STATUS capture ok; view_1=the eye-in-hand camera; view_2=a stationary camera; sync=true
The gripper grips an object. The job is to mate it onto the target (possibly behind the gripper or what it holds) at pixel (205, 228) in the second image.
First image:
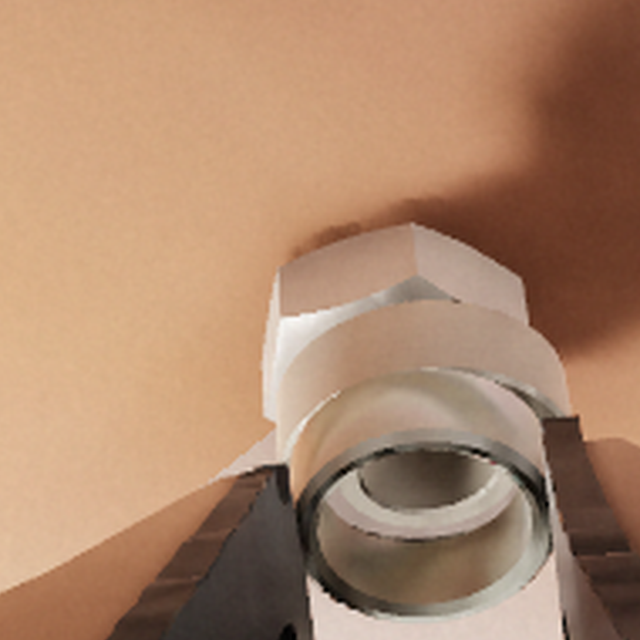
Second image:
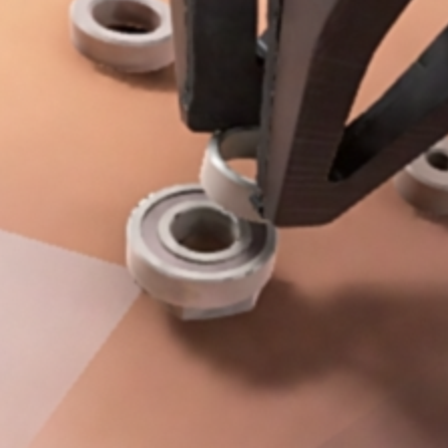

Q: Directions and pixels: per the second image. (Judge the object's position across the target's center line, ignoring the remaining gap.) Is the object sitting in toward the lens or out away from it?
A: out
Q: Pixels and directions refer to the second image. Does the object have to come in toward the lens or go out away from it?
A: in
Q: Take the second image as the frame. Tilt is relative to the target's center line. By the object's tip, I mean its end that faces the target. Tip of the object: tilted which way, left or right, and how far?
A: 7° to the left
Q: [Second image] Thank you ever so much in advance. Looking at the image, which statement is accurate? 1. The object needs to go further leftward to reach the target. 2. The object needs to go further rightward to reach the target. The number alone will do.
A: 1
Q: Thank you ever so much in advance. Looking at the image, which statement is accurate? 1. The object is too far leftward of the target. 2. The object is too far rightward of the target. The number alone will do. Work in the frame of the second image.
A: 2
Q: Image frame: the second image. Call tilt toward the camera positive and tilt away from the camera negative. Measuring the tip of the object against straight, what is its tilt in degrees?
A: +5°
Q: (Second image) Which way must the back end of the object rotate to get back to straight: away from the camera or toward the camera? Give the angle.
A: Toward the camera, 5°
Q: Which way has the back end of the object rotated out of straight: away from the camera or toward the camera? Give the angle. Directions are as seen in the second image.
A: Away from the camera, 5°
